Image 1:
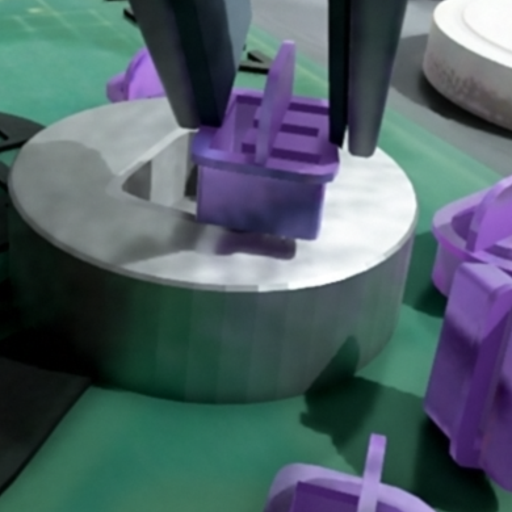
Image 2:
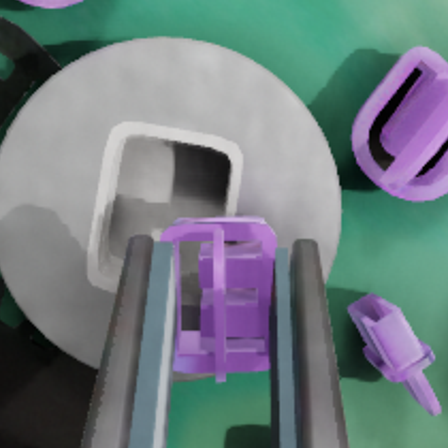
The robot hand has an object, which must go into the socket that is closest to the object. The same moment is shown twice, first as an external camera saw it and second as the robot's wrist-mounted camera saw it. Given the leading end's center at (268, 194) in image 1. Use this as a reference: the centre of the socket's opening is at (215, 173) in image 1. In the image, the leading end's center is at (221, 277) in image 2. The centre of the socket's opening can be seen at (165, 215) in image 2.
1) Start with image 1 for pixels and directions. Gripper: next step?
Twist the object 11° clockwise, as seen from its back end. Shift the object 8.9 mm to the left and 13.0 mm away from the viewer. Then slide it straight in.
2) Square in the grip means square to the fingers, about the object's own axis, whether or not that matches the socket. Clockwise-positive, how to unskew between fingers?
+3°
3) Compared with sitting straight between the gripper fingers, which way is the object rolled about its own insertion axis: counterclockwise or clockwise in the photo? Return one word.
counterclockwise
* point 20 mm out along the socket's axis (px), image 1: (225, 62)
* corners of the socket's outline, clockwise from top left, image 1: (111, 190), (189, 127), (308, 157), (247, 229)
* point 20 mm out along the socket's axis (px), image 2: (156, 242)
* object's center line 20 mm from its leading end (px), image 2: (219, 317)
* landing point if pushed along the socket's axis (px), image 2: (221, 271)
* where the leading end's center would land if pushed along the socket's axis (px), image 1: (266, 215)
